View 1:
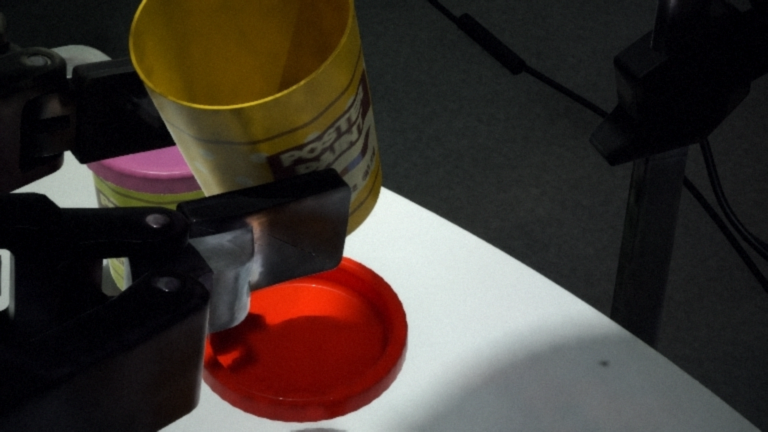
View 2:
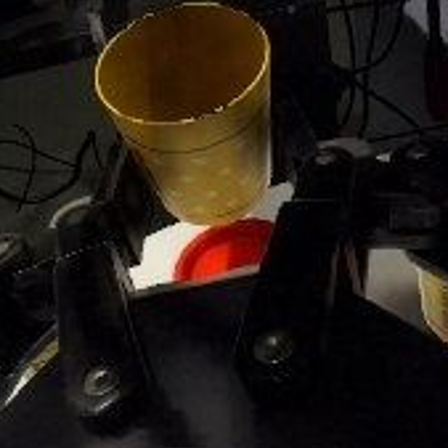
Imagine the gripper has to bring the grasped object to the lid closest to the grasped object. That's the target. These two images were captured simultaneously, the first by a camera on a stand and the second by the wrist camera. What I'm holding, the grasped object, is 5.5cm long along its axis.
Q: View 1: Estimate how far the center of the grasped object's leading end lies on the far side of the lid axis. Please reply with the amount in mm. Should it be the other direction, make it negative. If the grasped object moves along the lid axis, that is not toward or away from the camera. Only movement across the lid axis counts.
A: 1
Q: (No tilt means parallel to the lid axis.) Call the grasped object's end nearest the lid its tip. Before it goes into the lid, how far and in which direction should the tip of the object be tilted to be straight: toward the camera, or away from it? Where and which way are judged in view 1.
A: 8.6° toward the camera
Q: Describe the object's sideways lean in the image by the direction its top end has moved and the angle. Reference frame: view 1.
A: Left, 12.5°
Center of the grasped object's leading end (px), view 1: (300, 192)
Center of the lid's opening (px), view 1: (299, 323)
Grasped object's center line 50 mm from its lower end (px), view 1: (247, 39)
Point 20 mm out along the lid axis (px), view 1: (299, 262)
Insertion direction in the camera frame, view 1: [-0.03, 0.73, 0.68]
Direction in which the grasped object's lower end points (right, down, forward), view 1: [0.18, 0.61, 0.77]
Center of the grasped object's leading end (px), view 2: (214, 180)
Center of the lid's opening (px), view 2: (238, 265)
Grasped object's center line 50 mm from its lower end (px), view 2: (184, 72)
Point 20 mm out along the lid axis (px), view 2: (228, 226)
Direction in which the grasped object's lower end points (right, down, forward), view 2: [0.20, 0.63, 0.75]
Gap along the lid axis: 41 mm
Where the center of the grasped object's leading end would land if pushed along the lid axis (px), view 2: (237, 264)
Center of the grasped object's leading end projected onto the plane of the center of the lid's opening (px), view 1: (300, 320)
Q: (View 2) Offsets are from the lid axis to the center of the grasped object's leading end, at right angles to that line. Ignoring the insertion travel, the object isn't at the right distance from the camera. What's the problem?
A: It's too far from the camera.
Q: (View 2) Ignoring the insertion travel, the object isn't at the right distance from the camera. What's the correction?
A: Bring it closer to the camera.
